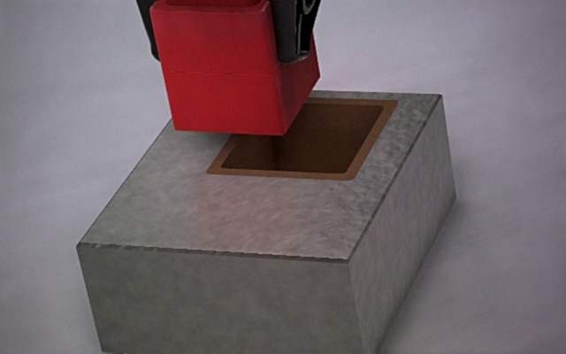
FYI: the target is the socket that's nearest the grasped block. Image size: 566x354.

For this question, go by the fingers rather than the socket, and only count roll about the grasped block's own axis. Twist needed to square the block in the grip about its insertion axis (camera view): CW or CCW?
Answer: CCW
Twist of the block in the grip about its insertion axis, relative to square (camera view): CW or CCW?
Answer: CW
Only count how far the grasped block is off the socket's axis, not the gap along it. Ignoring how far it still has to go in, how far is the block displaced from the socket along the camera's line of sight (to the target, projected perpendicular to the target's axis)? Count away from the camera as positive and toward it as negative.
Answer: +9.8 mm
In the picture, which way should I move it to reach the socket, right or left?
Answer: right
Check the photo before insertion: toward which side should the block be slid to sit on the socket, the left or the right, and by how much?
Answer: The right, 12.9 mm
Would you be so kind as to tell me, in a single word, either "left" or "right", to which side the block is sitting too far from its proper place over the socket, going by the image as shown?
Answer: left
